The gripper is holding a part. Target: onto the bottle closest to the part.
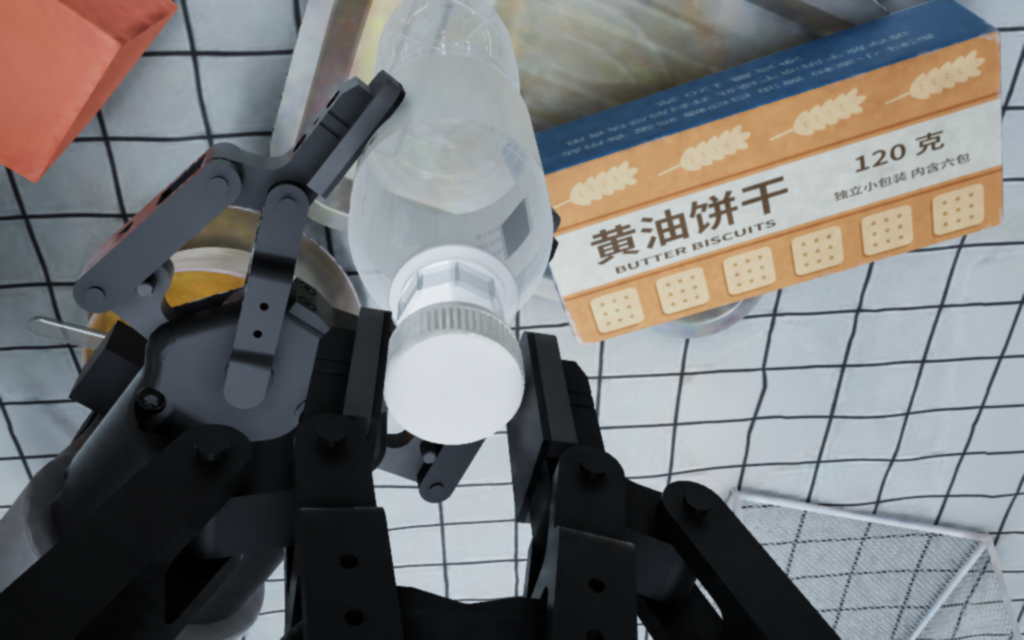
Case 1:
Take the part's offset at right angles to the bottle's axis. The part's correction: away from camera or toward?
Toward the camera.
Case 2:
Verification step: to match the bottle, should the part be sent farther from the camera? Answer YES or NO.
NO
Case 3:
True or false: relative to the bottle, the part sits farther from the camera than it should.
True
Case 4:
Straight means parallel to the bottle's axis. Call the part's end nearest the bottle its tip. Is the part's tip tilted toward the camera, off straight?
No.
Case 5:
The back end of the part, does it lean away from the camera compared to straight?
No
